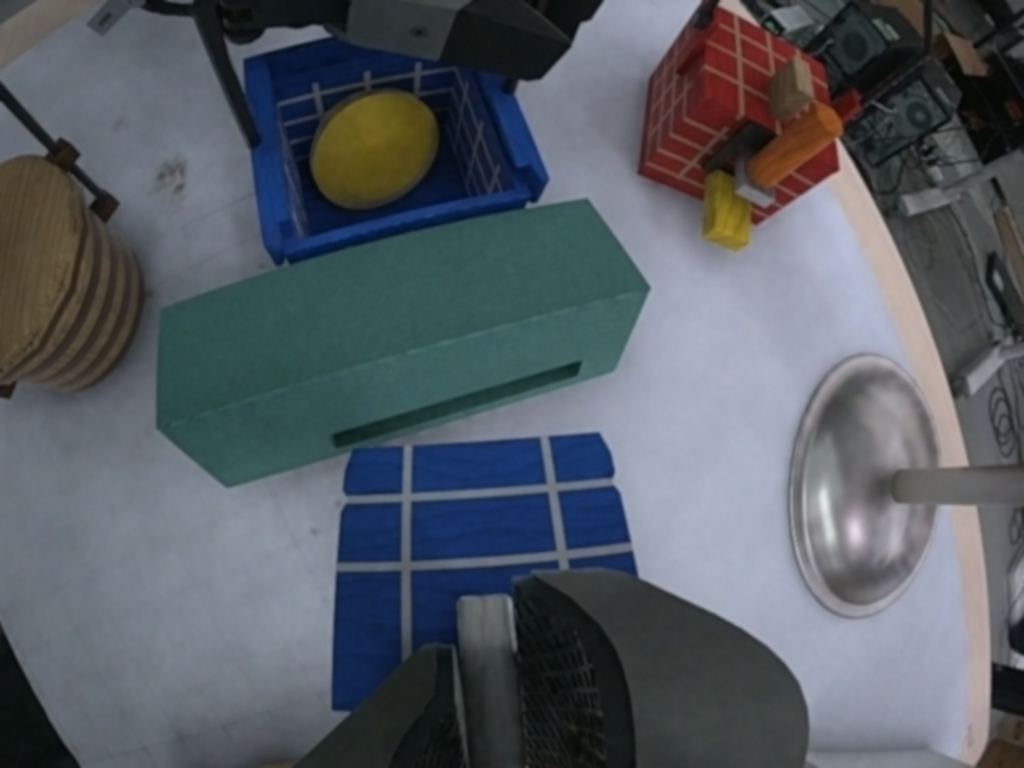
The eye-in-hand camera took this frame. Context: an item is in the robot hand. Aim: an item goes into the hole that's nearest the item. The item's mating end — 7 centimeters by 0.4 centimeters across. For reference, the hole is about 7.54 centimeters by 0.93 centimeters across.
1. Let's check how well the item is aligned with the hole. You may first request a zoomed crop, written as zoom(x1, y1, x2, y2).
zoom(190, 188, 770, 768)
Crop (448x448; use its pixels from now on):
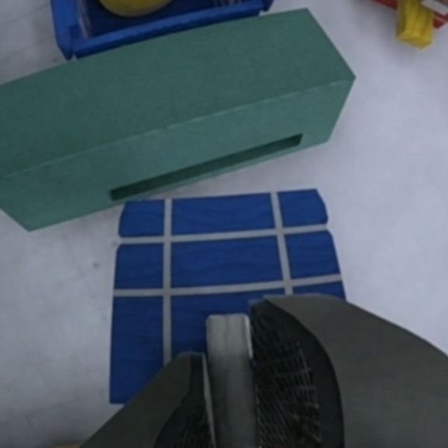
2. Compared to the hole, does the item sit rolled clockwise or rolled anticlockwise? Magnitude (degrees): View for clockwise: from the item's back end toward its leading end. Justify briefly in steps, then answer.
Across its leading end, its midline runs from [125, 203] to [316, 190]
Matched to the hole, that would run from [125, 202] to [316, 191]
So it's rolled about 1° anticlockwise
=> 1 degree anticlockwise
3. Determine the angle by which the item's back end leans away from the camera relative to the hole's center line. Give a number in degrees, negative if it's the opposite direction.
-13
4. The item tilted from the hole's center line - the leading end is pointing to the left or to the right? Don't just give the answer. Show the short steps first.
Leading end at [221, 197]
50 mm back along its center line: [231, 342]
If it were straight, that would be at [276, 336]
The difference has a component of 42.1 px to the left
At about 3.38 px/mm, that's 42.1 / 3.38 = 12.5 mm
Its back end leans asin(12.5 / 50) = 14° that way, so its leading end points to the right
=> Right
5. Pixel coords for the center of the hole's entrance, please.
[208, 167]
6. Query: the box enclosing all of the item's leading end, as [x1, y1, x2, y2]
[124, 187, 317, 206]
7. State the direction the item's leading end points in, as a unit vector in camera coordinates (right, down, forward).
[-0.09, -0.76, 0.64]
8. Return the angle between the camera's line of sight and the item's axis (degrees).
57
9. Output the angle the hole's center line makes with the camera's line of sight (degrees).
63
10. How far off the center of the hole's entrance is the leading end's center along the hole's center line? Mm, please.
13.9 mm
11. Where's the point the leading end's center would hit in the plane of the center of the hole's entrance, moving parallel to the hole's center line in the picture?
[208, 164]
